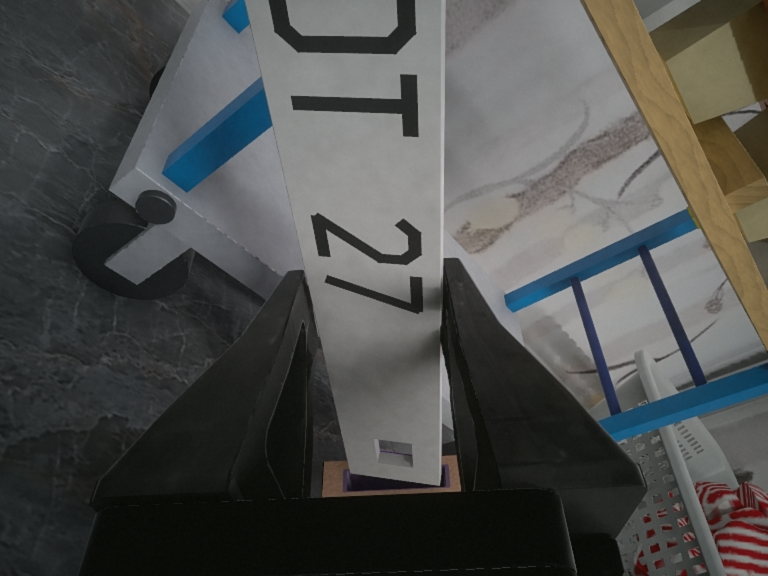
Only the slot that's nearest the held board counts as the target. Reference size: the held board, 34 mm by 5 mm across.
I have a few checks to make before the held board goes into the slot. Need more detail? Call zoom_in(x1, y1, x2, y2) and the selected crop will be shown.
zoom_in(260, 270, 540, 550)
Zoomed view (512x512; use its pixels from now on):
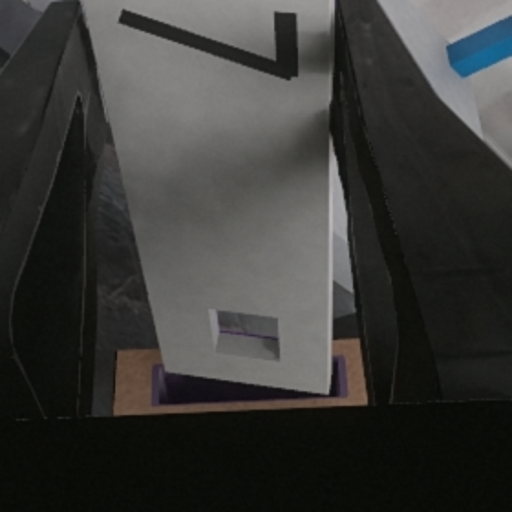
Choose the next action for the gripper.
Turn the held board 11 deg counterclockwise, as seen from its rear end. Then guide it straight in.
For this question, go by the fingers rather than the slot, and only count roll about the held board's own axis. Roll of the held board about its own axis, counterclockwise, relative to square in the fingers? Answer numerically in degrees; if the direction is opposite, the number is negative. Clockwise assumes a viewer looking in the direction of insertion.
-11
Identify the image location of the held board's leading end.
(247, 372)
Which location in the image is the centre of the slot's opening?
(248, 380)
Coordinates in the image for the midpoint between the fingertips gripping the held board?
(210, 26)
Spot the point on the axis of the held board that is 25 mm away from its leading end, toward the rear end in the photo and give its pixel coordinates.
(240, 310)
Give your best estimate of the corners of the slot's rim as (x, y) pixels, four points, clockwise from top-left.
(159, 365), (337, 356), (340, 396), (158, 404)
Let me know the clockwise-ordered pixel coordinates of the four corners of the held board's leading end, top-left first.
(169, 350), (331, 372), (328, 395), (164, 372)
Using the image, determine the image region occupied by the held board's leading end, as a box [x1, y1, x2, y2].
[164, 350, 331, 395]
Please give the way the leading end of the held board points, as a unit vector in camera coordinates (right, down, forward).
[0.06, 0.69, 0.72]
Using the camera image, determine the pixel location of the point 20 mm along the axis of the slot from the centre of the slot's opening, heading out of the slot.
(242, 335)
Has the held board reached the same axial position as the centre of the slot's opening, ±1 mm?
No
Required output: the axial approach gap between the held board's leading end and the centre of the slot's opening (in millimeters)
4.4
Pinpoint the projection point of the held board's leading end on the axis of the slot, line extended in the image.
(247, 371)
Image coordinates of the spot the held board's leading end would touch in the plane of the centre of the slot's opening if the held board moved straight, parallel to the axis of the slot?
(248, 381)
